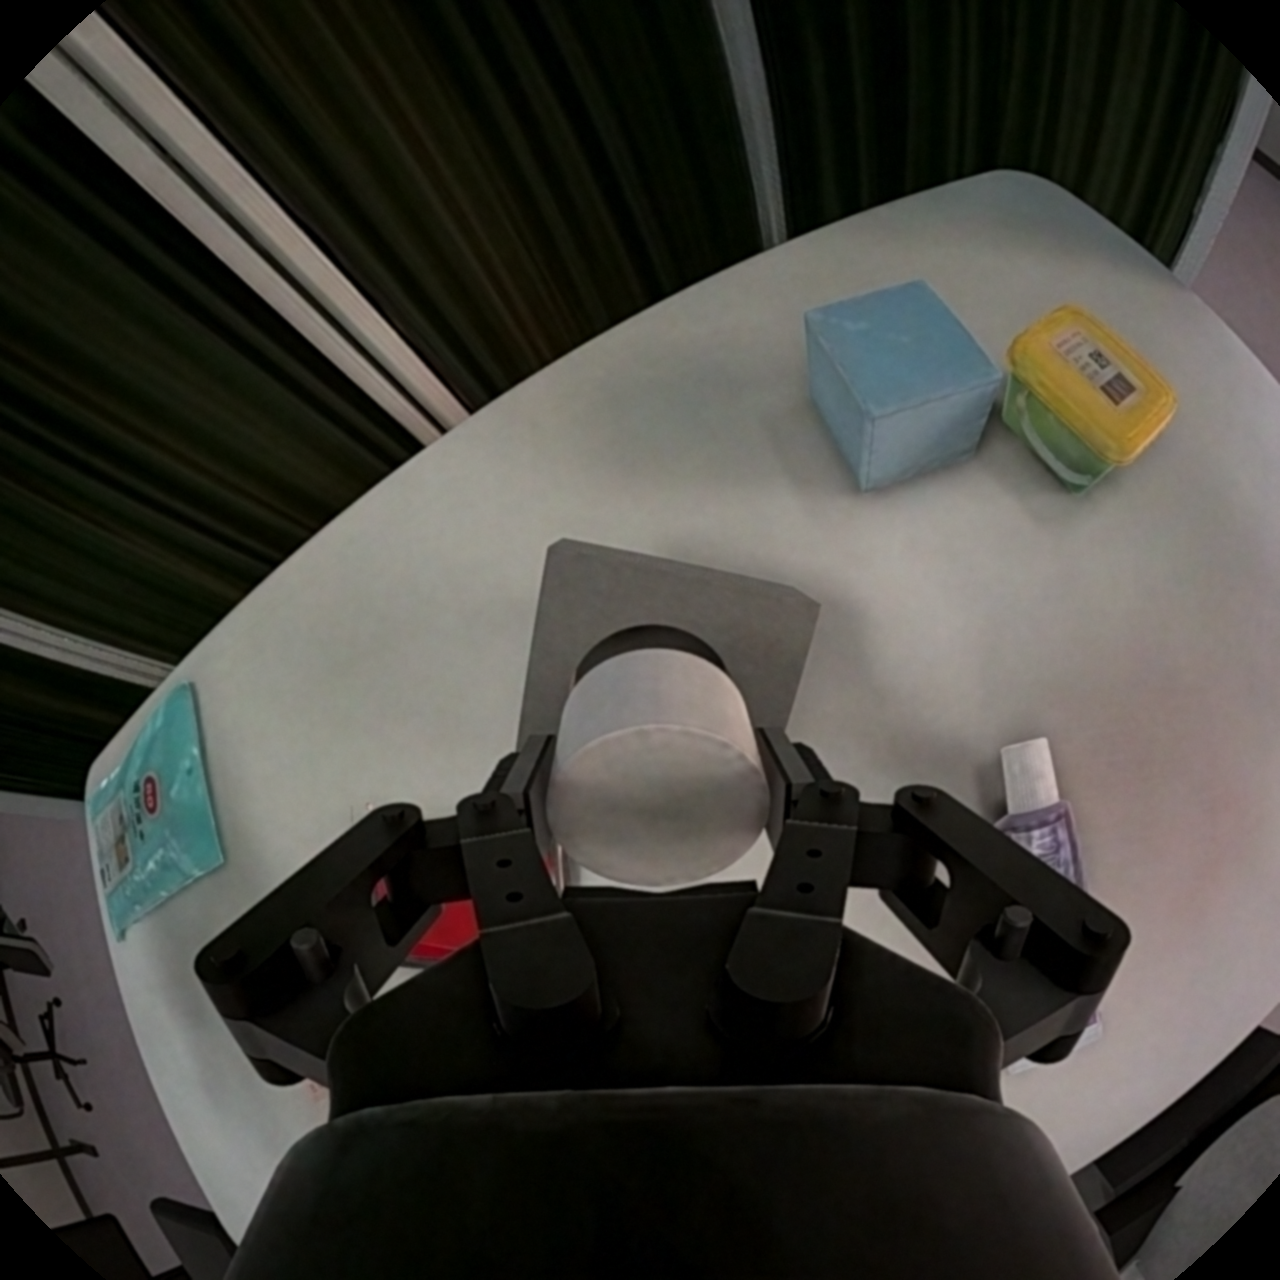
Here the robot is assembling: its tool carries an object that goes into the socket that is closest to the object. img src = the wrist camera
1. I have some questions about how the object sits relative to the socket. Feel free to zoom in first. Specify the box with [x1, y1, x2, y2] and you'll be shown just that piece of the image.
[400, 530, 750, 880]
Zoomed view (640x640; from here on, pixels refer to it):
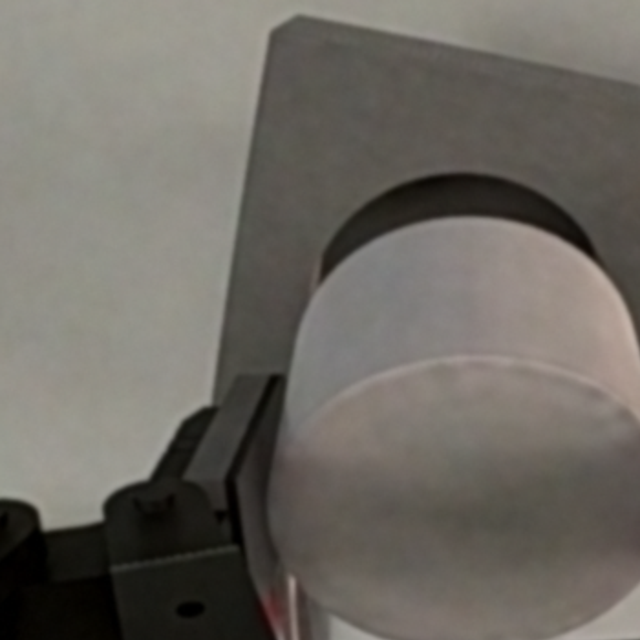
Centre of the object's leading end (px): [465, 364]
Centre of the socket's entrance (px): [460, 322]
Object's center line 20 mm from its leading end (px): [469, 444]
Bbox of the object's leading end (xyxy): [296, 213, 633, 489]
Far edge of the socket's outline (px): [468, 457]
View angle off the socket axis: 21 deg
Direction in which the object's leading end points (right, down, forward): [0.00, -0.45, 0.90]
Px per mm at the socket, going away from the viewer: 4.9
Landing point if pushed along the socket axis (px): [461, 292]
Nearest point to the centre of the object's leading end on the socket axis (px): [464, 398]
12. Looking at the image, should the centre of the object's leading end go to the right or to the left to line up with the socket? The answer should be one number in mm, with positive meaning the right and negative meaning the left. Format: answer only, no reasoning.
-0.5
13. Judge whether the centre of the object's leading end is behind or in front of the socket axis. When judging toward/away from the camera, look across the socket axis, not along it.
In front
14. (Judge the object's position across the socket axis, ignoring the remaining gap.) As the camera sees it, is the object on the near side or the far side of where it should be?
the near side
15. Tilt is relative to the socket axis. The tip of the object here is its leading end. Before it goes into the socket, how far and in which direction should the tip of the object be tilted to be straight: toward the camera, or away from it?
12° away from the camera
